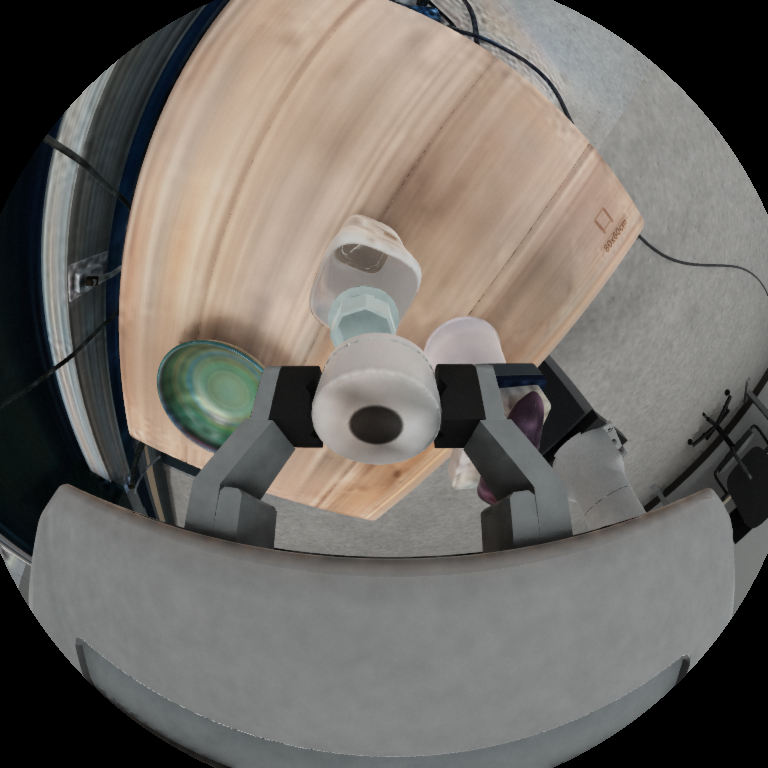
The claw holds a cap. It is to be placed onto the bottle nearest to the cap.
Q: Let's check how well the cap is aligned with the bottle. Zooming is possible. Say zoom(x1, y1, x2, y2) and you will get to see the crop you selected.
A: zoom(270, 270, 500, 500)
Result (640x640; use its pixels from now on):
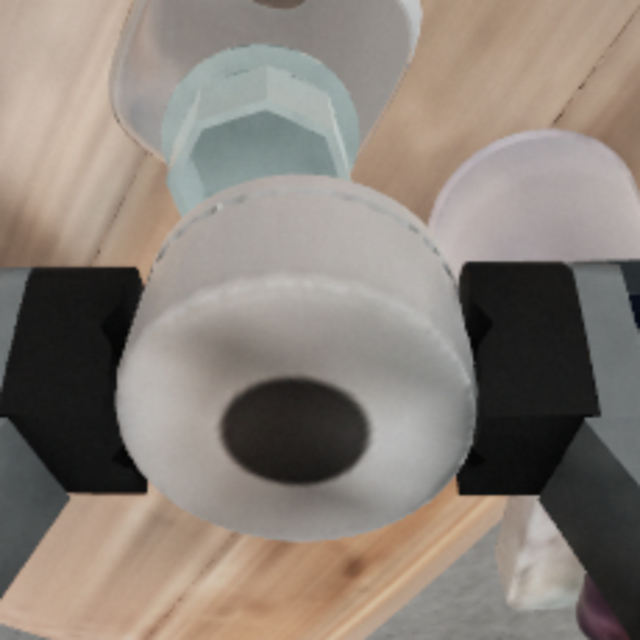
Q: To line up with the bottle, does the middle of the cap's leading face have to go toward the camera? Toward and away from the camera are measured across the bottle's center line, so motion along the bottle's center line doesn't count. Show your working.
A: Leading end at (301, 312), bottle at (260, 185)
Gap along the axis ≈ 34.4 mm
Pushed straight on, it lands at (291, 160)
Its miss has a component of 23.9 px toward the camera
Scale that way ≈ 6.42 px/mm
Offset = 23.9 / 6.42 = 3.7 mm
=> No
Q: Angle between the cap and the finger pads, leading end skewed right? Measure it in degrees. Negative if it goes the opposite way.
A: 0
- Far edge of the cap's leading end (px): (303, 425)
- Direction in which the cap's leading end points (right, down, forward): [0.02, -0.60, 0.80]
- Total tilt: 4°
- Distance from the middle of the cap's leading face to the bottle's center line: 5.8 mm
